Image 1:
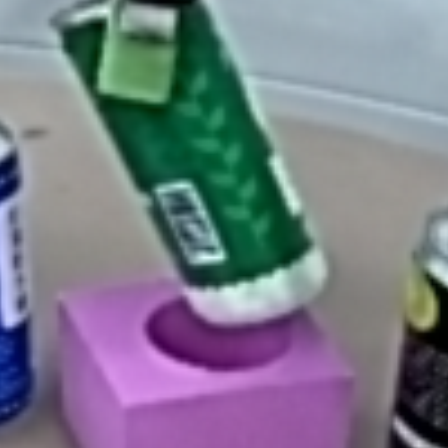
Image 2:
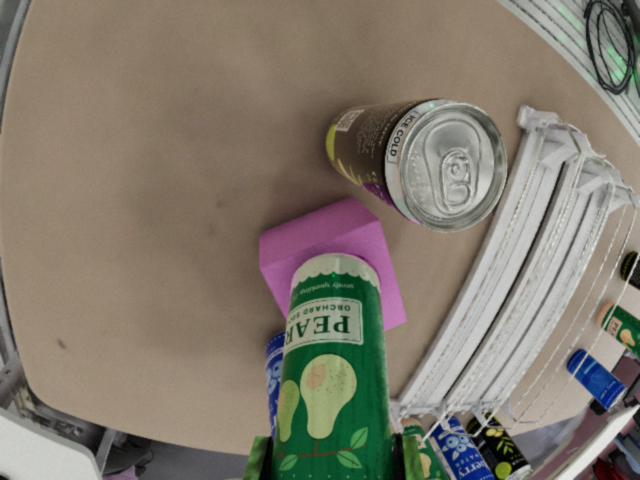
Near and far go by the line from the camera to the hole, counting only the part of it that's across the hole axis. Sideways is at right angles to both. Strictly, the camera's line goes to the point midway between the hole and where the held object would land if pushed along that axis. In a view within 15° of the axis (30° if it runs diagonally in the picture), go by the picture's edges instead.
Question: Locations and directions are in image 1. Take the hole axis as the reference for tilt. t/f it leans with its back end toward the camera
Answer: false
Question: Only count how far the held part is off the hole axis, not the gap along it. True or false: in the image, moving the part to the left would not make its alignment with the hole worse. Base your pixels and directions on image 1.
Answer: True
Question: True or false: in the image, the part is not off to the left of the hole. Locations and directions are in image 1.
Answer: True
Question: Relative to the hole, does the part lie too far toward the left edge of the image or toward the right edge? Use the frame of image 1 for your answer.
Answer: It lies too far toward the right edge.
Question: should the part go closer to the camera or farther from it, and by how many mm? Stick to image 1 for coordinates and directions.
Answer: closer to the camera, 8.1 mm
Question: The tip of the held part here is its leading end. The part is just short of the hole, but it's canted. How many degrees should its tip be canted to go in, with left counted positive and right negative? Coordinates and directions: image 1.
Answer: +23°
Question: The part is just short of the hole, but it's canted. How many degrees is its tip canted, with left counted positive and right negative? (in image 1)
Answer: -23°
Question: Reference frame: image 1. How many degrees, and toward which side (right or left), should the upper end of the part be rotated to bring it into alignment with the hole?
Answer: 23° to the right
